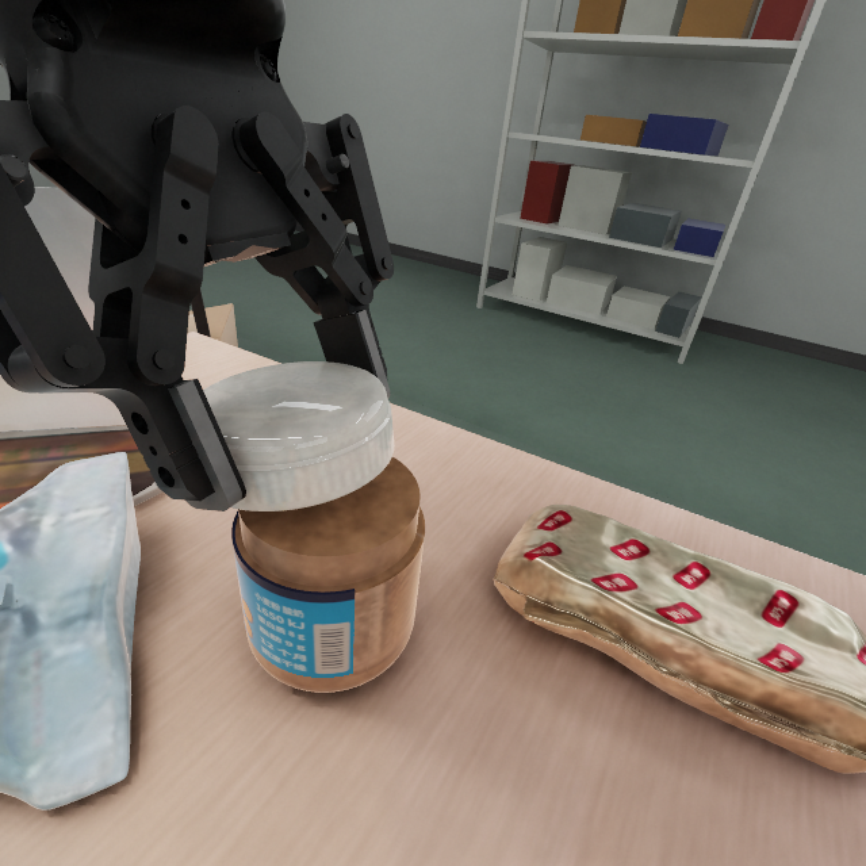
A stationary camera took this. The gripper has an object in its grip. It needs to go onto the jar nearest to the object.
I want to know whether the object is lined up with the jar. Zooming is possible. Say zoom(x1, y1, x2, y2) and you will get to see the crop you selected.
zoom(100, 250, 510, 660)
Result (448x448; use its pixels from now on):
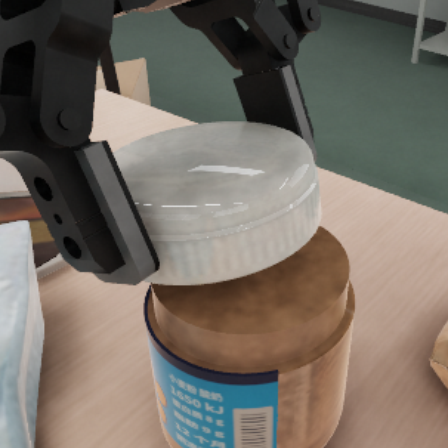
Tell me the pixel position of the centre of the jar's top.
x=253, y=263
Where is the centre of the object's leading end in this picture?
x=216, y=222
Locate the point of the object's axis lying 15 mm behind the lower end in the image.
x=208, y=181
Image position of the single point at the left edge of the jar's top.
x=149, y=268
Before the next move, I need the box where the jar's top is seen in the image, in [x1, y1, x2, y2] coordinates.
[150, 209, 349, 333]
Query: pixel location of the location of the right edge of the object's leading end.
x=320, y=208
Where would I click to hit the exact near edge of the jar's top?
x=258, y=334
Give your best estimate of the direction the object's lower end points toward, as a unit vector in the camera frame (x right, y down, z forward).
[0.04, 0.88, 0.47]
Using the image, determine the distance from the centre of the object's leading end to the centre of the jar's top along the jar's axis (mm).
5.7 mm
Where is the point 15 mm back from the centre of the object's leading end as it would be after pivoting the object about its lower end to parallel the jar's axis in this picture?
x=214, y=183
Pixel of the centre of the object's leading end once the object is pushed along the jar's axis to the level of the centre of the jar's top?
x=216, y=236
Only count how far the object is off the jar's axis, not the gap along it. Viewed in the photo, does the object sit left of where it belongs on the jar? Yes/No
Yes
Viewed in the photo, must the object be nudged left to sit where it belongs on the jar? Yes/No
No
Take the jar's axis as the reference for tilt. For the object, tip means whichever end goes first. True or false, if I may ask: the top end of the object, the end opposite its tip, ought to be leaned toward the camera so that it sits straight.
True
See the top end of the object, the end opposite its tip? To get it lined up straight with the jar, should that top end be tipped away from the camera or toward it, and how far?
Toward the camera, 5 degrees.
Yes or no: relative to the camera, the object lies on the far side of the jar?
Yes
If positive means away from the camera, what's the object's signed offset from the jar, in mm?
+15.3 mm
